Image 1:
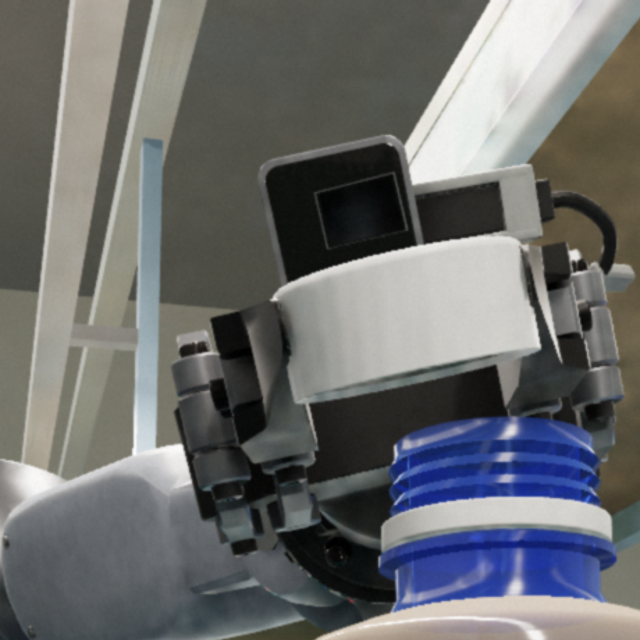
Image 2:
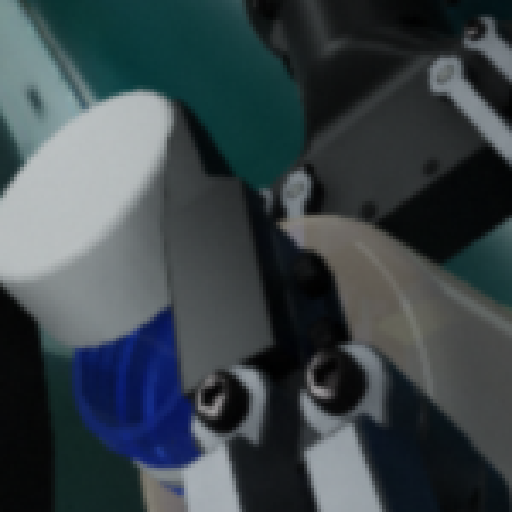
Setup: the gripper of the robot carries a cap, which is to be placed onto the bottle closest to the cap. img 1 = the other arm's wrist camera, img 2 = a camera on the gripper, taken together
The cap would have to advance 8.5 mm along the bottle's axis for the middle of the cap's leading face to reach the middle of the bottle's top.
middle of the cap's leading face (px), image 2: (137, 244)
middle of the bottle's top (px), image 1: (493, 445)
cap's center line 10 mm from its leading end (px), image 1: (403, 305)
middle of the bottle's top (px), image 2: (135, 339)
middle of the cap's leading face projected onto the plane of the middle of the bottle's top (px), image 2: (177, 264)
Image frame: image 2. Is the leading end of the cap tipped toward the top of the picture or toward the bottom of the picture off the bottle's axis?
down
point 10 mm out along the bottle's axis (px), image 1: (491, 379)
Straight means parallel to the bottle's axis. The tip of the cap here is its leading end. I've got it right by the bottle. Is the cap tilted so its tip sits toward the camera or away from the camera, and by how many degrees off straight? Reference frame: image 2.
Tip toward the camera, 5°
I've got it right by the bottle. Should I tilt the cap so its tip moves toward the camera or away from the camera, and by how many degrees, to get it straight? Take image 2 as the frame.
Tip away from the camera, 5°
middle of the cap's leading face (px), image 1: (417, 377)
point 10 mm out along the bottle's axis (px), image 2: (87, 316)
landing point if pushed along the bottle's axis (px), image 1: (419, 435)
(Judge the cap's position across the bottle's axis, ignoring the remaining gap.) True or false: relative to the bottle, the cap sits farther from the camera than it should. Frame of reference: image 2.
False
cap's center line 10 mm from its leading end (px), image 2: (96, 200)
